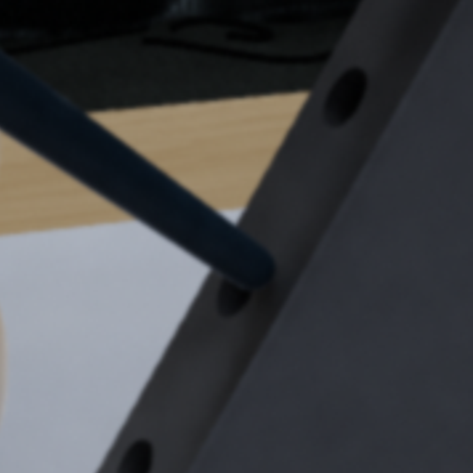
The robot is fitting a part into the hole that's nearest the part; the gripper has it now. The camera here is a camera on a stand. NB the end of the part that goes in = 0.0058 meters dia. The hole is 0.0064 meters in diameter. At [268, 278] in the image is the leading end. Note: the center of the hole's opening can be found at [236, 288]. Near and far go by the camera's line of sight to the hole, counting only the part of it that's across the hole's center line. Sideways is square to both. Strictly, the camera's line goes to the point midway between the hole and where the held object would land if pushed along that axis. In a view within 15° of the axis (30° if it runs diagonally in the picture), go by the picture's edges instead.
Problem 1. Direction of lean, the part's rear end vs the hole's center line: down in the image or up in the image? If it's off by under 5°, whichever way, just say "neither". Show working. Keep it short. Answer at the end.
Leading end at [268, 278]
30 mm back along its center line: [29, 111]
If it were straight, that would be at [12, 147]
The difference has a component of 40.1 px up in the image
At about 11.3 px/mm, that's 40.1 / 11.3 = 3.5 mm
Its rear end leans asin(3.5 / 30) = 7° that way, so its leading end points down in the image
Answer: up

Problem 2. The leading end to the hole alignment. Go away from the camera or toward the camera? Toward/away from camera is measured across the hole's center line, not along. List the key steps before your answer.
Leading end at [268, 278], hole at [236, 288]
Gap along the axis ≈ 0.6 mm
Pushed straight in, it lands at [272, 280]
Its miss has a component of 29.3 px toward the camera
Scale that way ≈ 5.08 px/mm
Offset = 29.3 / 5.08 = 5.8 mm
Answer: away

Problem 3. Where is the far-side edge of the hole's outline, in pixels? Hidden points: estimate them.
[222, 281]

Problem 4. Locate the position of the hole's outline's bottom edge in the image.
[222, 317]

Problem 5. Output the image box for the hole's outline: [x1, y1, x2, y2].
[216, 258, 256, 317]

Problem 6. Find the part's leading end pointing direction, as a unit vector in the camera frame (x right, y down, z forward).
[0.74, 0.41, 0.53]

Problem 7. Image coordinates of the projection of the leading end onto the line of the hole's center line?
[231, 285]
